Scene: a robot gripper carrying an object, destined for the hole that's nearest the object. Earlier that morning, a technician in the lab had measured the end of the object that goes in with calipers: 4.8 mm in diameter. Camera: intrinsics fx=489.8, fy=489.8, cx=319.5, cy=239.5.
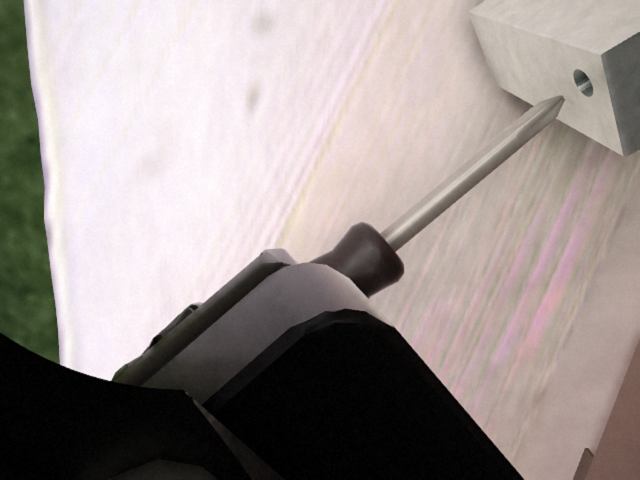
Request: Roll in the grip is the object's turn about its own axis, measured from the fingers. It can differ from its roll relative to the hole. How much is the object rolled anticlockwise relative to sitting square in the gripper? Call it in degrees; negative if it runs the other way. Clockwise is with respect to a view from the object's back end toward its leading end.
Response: -6.1

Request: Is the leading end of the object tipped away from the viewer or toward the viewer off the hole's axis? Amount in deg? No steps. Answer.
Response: 7.6° away

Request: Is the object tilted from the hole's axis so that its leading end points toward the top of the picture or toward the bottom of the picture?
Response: up

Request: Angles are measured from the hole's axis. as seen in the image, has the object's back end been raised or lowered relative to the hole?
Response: it's been lowered.

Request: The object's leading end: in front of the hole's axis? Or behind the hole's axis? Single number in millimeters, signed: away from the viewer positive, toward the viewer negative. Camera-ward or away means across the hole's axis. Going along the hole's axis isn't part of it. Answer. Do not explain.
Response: 5

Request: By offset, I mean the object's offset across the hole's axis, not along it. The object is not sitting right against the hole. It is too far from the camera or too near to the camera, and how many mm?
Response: Too far from the camera, by 5 mm.

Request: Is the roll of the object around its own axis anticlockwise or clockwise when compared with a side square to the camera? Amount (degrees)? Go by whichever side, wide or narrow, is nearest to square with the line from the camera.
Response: 30.1° clockwise

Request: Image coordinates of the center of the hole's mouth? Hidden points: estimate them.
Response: (583, 83)

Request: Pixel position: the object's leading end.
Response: (563, 96)

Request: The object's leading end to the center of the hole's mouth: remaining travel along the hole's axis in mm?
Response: 2 mm

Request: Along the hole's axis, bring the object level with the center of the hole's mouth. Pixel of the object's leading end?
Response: (572, 91)
